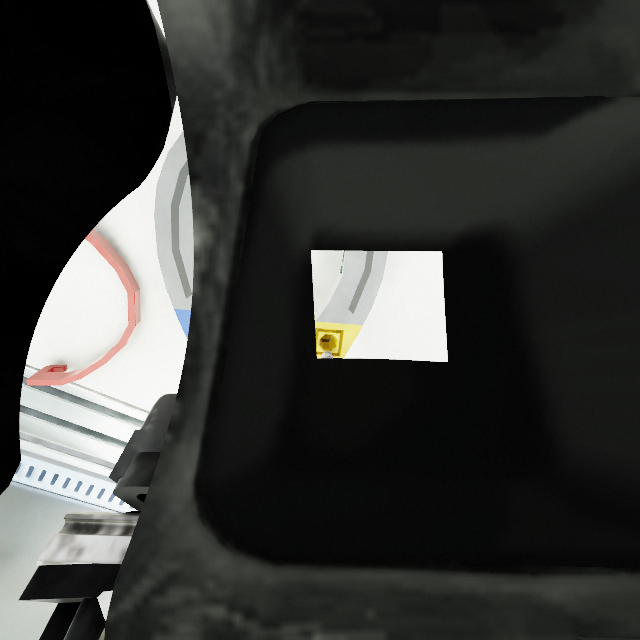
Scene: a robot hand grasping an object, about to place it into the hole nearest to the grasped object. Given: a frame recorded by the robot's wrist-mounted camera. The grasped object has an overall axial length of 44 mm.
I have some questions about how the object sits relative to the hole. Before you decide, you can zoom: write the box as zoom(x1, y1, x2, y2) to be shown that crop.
zoom(280, 300, 380, 400)
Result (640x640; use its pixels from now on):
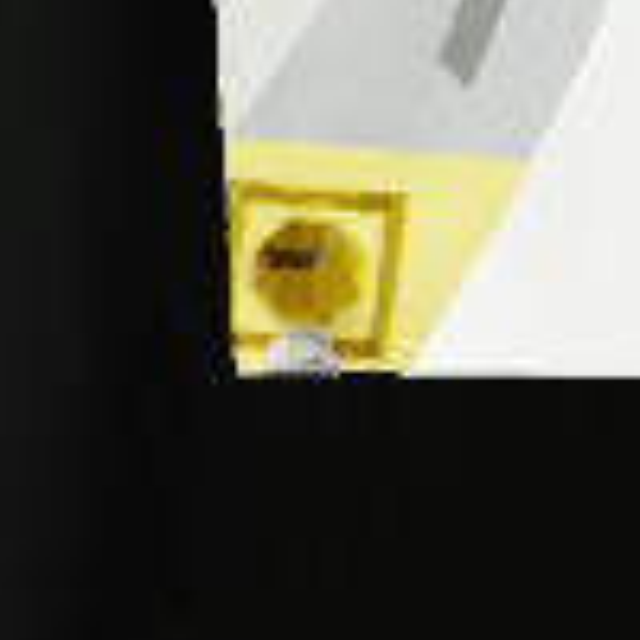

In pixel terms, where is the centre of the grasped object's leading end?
[298, 341]

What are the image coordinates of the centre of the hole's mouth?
[307, 272]

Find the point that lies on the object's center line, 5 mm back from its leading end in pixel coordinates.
[300, 368]

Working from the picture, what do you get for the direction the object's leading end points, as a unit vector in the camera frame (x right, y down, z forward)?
[-0.02, -0.45, 0.89]

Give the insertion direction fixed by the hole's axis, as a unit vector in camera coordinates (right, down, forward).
[-0.06, -0.31, 0.95]

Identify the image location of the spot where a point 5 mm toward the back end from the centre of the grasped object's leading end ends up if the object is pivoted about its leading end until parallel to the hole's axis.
[302, 362]

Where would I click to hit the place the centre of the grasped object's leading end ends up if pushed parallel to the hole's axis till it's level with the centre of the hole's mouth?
[292, 313]

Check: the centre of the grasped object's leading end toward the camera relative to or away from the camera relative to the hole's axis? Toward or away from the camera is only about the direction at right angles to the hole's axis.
Away

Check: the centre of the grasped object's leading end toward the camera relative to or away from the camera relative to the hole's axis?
Away

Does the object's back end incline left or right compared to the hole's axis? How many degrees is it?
Can't tell exactly from this view: probably between 27° left and 4° right. I'd look again from closer, or from another side.

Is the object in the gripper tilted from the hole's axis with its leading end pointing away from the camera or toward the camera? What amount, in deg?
Can't tell exactly from this view: somewhere between 26° toward and 8° away. A closer look or another angle would help.
